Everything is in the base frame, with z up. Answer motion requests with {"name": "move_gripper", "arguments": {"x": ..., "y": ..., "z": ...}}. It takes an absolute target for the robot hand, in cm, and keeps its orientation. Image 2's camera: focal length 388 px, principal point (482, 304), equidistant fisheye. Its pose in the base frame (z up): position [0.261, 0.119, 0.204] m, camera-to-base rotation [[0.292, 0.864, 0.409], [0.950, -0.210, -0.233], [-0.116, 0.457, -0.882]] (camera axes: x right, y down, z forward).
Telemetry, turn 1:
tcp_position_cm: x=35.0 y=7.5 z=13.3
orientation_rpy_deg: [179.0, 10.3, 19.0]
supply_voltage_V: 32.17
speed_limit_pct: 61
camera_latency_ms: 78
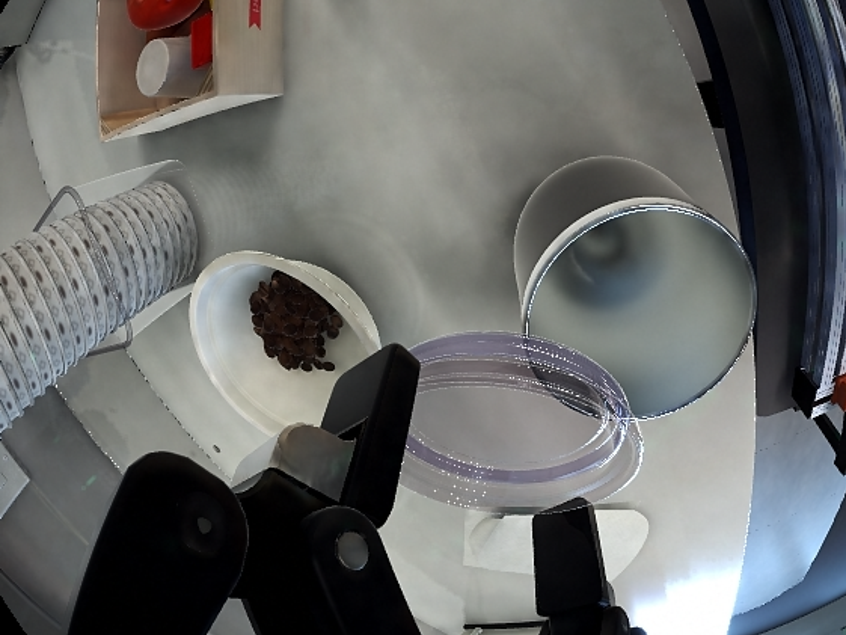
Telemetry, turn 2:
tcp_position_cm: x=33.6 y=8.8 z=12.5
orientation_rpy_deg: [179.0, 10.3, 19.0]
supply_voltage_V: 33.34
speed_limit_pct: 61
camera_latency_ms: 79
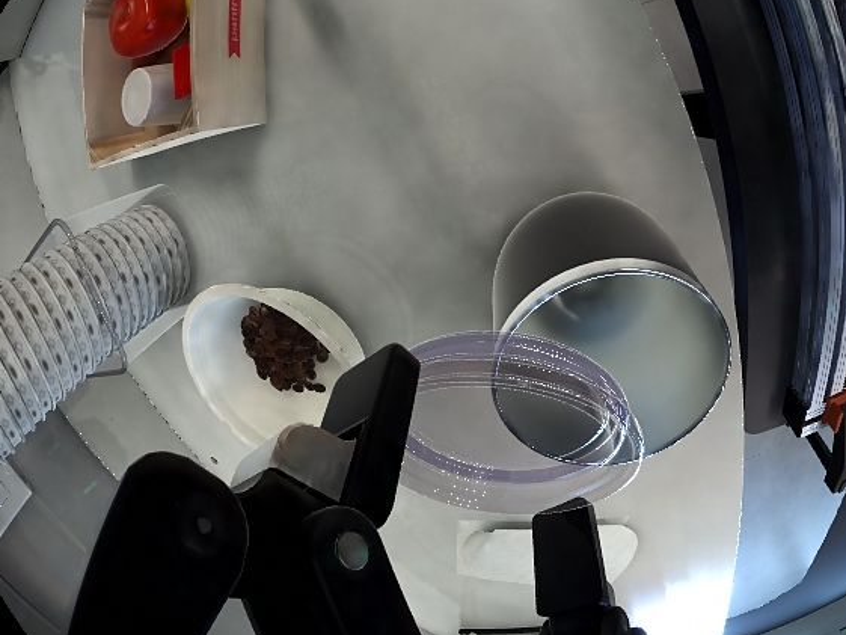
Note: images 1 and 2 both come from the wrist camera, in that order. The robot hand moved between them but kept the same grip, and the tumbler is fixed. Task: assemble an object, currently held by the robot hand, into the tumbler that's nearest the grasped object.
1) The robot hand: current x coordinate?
33.6
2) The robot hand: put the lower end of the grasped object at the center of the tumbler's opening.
{"name": "move_gripper", "arguments": {"x": 34.3, "y": 12.3, "z": 11.4}}
